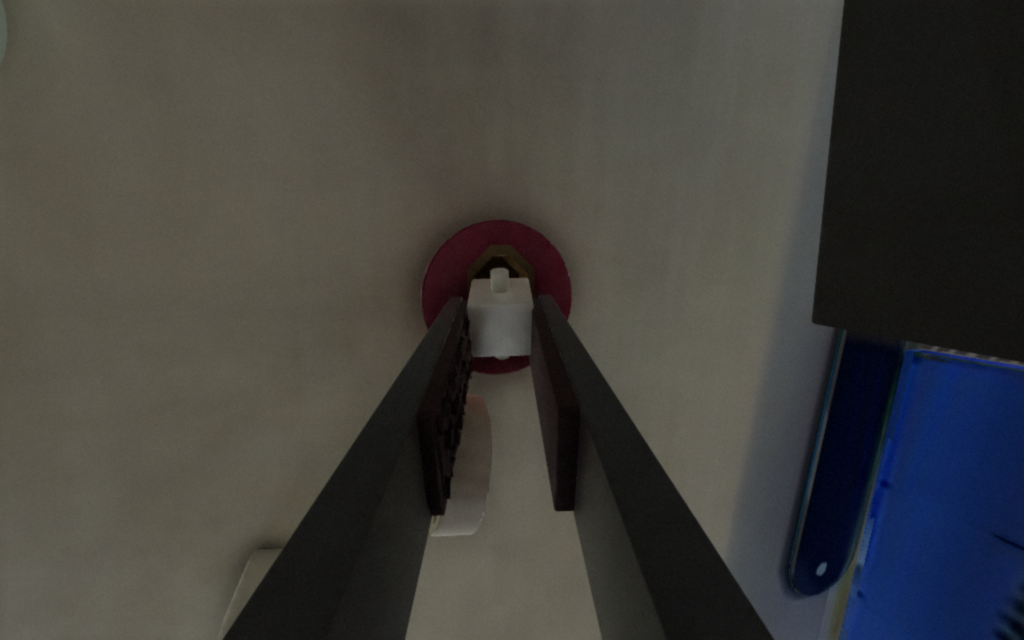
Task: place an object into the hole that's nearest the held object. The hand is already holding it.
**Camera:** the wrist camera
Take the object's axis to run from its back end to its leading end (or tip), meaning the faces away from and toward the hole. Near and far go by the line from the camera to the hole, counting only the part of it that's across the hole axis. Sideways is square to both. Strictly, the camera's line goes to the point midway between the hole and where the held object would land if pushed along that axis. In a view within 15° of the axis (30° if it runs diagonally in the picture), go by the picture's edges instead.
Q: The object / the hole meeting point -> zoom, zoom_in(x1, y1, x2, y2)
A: zoom_in(380, 200, 560, 380)
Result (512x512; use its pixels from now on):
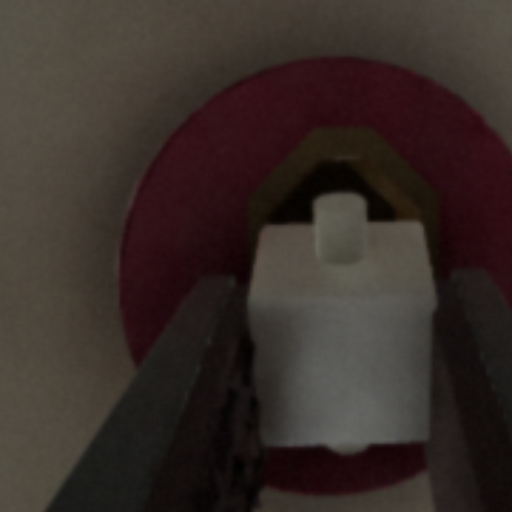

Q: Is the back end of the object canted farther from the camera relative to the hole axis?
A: no

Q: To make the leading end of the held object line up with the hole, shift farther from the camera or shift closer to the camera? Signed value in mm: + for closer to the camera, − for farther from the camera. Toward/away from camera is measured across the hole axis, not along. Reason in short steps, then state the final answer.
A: Leading end at [344, 291], hole at [347, 285]
Gap along the axis ≈ 6.9 mm
Pushed straight in, it lands at [329, 284]
Its miss has a component of 17.0 px closer to the camera
Scale that way ≈ 8.2 px/mm
Offset = 17.0 / 8.2 = 2.1 mm
Final answer: -2.1

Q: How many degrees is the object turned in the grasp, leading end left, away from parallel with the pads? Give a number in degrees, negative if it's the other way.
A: 0

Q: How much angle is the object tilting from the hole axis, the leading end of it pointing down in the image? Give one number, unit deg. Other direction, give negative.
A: -25

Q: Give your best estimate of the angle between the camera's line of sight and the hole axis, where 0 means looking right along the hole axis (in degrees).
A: 16
